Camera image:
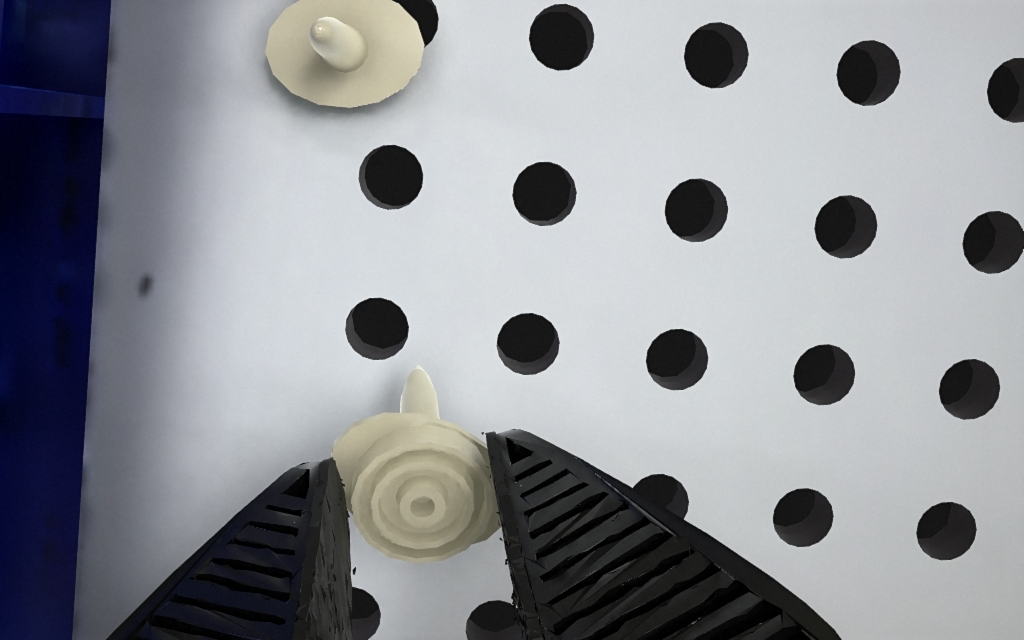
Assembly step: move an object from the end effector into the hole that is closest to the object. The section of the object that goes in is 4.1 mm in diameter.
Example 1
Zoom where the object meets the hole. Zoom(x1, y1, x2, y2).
zoom(280, 220, 540, 480)
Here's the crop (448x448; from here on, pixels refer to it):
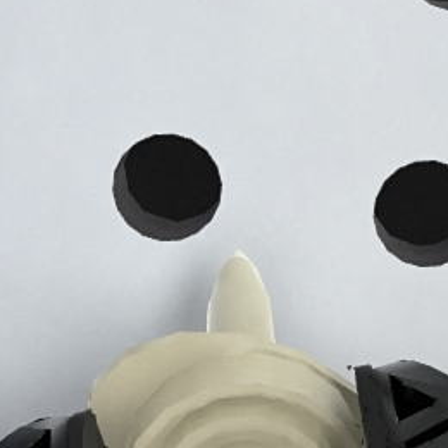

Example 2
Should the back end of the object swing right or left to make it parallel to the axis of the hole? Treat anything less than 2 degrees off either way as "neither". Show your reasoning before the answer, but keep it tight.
Leading end at [237, 248]
30 mm back along its center line: [243, 429]
If it were straight, that would be at [218, 326]
The difference has a component of 22.8 px right
At about 13.93 px/mm, that's 22.8 / 13.93 = 1.6 mm
Its back end leans asin(1.6 / 30) = 3° that way, so its leading end points left
Final answer: left

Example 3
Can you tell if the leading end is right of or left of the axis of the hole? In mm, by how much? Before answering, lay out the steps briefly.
Leading end at [237, 248], hole at [167, 187]
Gap along the axis ≈ 17.3 mm
Pushed straight in, it lands at [245, 214]
Its miss has a component of 77.9 px right
Scale that way ≈ 10.7 px/mm
Offset = 77.9 / 10.7 = 7.3 mm
Final answer: 7.3 mm right

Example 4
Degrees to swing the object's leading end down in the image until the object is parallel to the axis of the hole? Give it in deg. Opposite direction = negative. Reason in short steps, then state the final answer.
Leading end at [237, 248]
30 mm back along its center line: [243, 429]
If it were straight, that would be at [218, 326]
The difference has a component of 107.6 px down in the image
At about 13.54 px/mm, that's 107.6 / 13.54 = 7.9 mm
Its back end leans asin(7.9 / 30) = 15° that way, so its leading end points up in the image
Final answer: +15

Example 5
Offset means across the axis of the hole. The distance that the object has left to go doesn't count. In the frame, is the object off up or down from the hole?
down

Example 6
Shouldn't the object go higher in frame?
Yes
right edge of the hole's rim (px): [222, 187]
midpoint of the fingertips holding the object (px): [232, 425]
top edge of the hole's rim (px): [166, 133]
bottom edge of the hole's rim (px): [168, 241]
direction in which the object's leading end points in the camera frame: [-0.09, -0.40, 0.91]
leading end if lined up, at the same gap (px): [151, 219]
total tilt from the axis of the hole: 16 degrees
